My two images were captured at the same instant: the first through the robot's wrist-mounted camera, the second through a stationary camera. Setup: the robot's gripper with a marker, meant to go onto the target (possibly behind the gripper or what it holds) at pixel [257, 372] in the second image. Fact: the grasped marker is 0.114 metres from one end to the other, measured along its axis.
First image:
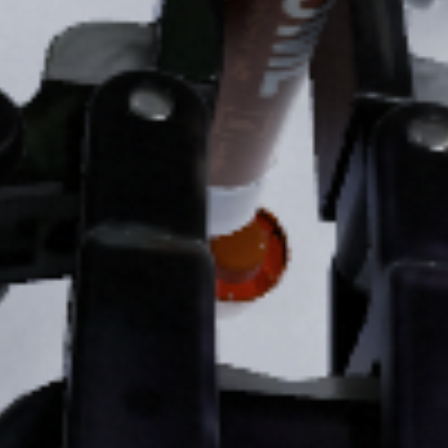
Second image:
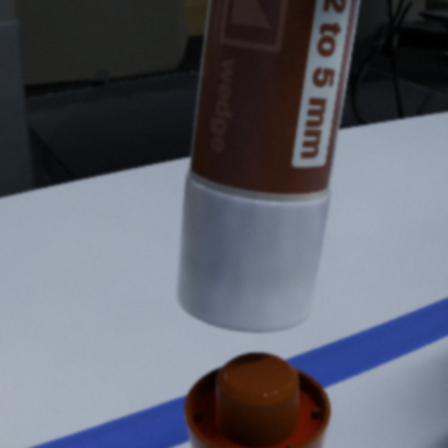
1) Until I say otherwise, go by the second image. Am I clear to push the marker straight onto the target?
No. Tilt the marker's top 7° left and 7° closer to the camera, pivoting on its leading end. Shift the marker 2 mm right and 9 mm closer to the camera. Then push it straight on.
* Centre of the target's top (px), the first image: (238, 241)
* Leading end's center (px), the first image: (207, 188)
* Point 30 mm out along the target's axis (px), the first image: (260, 187)
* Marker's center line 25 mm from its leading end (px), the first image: (230, 114)
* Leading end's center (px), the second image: (243, 300)
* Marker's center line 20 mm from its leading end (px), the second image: (263, 152)
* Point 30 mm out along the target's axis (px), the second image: (260, 139)
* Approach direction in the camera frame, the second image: [-0.03, 0.88, 0.48]
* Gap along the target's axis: 4 mm
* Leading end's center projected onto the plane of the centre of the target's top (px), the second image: (243, 328)
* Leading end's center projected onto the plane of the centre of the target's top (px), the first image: (204, 196)
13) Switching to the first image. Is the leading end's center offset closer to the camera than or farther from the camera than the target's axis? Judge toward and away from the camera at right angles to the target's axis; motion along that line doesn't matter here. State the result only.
Farther
